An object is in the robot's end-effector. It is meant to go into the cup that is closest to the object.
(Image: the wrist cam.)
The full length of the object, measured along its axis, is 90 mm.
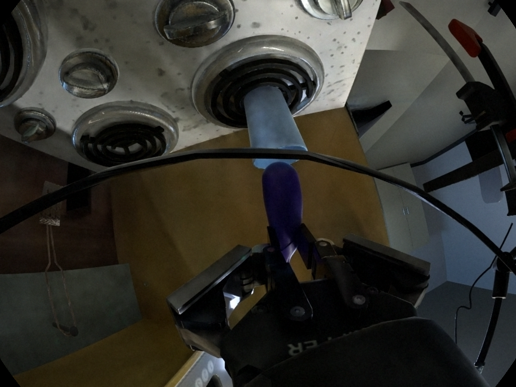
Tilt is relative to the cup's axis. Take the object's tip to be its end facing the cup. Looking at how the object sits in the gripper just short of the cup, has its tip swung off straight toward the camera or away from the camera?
Its tip has swung 9.2° toward the camera.
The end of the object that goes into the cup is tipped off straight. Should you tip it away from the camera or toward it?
away
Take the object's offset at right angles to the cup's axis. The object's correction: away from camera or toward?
Away from the camera.
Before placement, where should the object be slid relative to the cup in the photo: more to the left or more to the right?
It should be slid more to the right.
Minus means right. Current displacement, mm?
3.3 mm
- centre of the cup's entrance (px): (280, 158)
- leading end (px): (277, 161)
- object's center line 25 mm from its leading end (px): (281, 191)
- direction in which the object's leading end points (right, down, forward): [-0.12, -0.99, 0.03]
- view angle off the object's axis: 80.6 degrees
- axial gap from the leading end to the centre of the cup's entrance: 5.0 mm
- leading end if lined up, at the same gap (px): (282, 163)
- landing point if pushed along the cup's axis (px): (276, 156)
